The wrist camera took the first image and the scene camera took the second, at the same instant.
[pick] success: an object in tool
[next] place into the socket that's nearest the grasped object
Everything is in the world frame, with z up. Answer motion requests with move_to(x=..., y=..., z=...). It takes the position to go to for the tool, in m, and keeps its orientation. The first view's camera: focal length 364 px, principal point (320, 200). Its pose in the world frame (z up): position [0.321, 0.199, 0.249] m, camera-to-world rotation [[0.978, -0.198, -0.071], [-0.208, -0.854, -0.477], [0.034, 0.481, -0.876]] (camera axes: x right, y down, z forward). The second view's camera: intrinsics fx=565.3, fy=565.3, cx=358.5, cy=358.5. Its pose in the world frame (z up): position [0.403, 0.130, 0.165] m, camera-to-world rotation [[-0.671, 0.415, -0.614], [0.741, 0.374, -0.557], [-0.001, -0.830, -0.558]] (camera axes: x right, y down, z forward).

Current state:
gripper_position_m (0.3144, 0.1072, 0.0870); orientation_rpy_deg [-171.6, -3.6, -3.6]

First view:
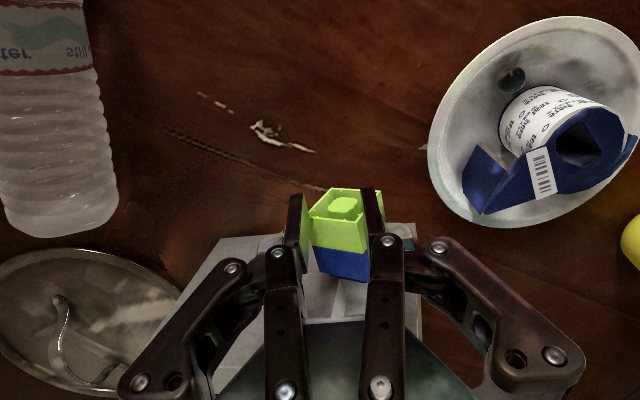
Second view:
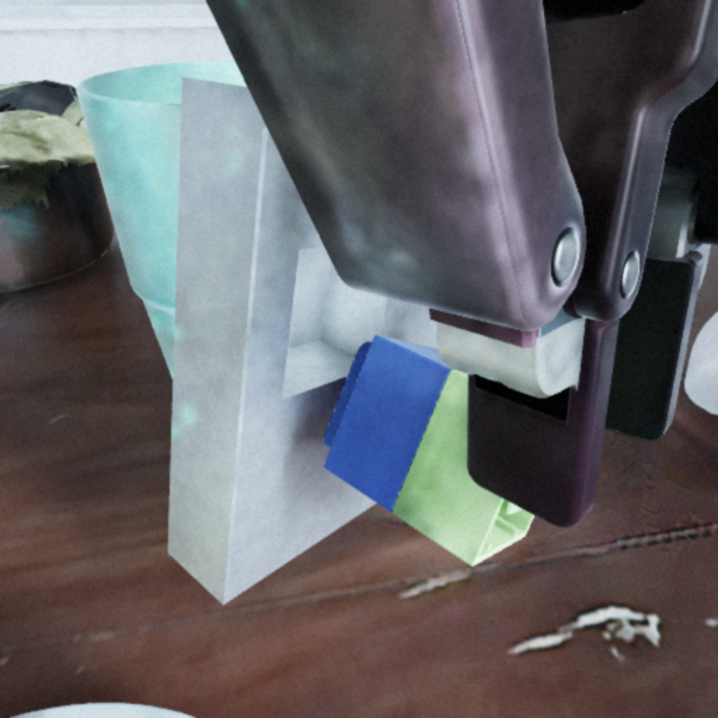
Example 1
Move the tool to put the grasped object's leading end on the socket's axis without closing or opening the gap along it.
move_to(x=0.3146, y=0.1072, z=0.1062)
